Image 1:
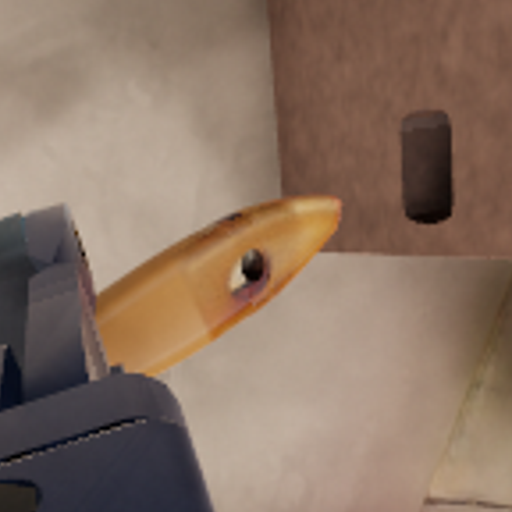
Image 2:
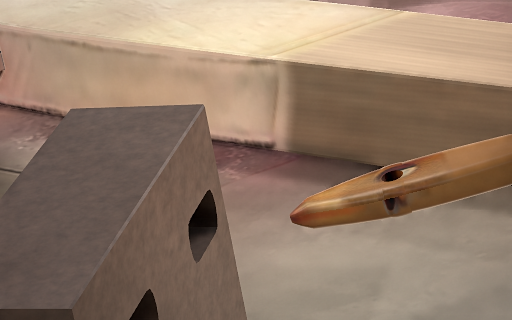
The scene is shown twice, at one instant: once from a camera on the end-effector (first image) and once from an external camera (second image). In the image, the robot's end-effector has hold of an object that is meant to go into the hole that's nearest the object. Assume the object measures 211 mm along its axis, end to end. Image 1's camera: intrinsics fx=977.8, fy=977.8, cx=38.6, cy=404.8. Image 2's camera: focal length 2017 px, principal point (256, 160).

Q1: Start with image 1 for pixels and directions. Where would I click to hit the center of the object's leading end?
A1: (336, 203)
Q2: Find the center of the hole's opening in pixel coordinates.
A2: (426, 167)
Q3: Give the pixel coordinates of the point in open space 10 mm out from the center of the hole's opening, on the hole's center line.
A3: (392, 173)
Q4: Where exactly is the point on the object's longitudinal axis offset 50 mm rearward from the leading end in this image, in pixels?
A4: (172, 305)
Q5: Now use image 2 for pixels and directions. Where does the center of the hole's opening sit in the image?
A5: (203, 226)
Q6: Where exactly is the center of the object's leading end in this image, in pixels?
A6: (290, 218)
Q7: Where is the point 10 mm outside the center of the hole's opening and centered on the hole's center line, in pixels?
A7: (235, 225)
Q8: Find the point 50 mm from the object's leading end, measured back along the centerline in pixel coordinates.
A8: (457, 173)
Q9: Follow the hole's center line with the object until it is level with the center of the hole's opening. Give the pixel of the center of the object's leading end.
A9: (207, 219)
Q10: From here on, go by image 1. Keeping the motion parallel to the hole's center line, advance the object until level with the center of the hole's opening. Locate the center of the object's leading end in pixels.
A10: (426, 185)
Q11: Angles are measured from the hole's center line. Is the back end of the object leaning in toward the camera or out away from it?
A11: toward
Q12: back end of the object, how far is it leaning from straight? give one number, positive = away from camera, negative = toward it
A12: -7°
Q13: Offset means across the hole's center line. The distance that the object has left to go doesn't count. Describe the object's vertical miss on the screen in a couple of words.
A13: Too far down
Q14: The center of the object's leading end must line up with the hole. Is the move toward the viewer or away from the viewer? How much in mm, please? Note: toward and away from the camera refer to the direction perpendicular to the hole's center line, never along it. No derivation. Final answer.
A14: Toward, 1 mm
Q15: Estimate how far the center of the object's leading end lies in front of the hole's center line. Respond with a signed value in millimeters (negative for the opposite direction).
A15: -1
